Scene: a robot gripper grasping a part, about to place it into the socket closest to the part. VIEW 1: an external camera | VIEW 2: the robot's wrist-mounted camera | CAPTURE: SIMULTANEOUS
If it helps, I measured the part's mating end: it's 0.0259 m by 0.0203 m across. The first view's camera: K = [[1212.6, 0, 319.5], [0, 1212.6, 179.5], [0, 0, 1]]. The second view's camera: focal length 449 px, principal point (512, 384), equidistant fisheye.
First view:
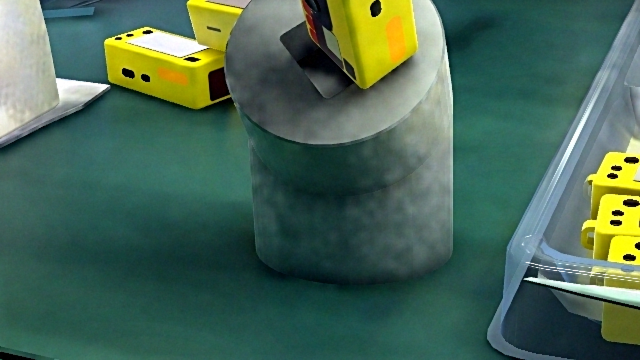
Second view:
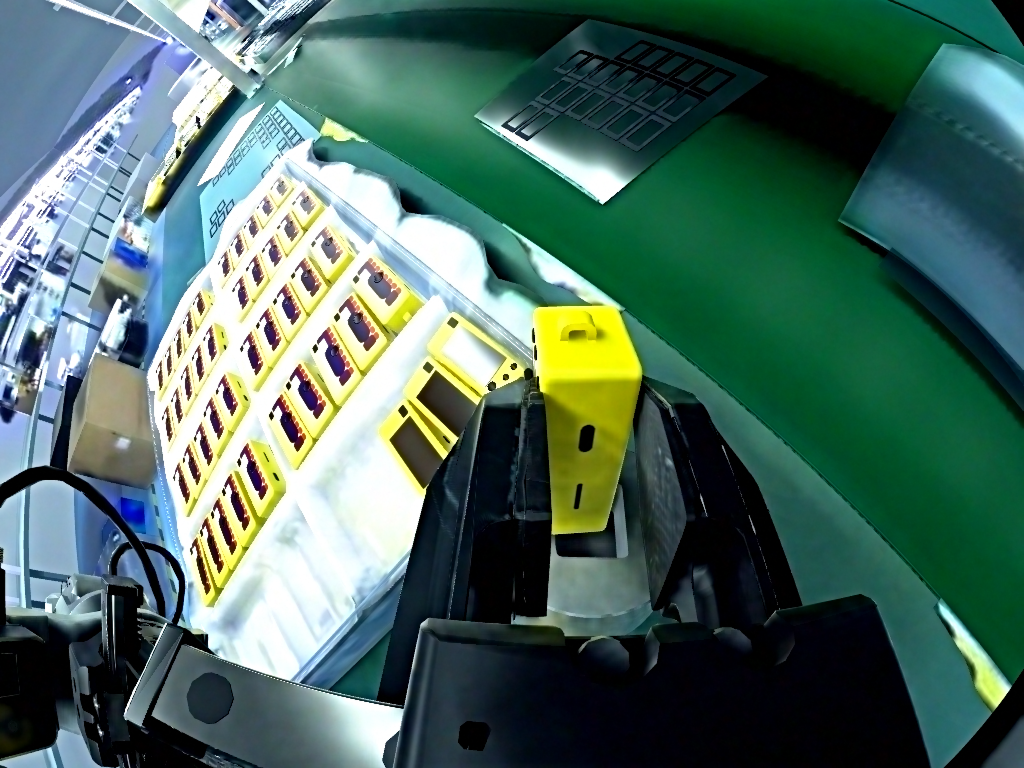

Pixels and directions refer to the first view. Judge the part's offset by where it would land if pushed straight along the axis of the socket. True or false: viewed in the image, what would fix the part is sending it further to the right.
False

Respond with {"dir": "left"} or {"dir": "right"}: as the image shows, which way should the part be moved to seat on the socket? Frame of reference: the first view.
{"dir": "left"}

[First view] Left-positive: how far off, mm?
-8.7 mm

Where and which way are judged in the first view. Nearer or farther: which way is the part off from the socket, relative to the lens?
Nearer

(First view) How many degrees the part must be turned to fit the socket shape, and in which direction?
6° clockwise

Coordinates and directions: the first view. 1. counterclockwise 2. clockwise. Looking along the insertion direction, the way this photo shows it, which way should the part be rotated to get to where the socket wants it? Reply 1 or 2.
2

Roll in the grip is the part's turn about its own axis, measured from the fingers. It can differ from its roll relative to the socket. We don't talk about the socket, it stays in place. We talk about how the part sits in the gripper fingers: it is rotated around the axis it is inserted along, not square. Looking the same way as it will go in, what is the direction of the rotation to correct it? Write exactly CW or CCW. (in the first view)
CW

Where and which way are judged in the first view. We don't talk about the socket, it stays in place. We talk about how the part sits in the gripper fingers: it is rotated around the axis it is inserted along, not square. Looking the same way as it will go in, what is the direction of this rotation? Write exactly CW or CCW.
CCW

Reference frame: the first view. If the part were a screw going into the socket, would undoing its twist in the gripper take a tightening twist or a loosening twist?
It would take a tightening twist of 5 degrees.
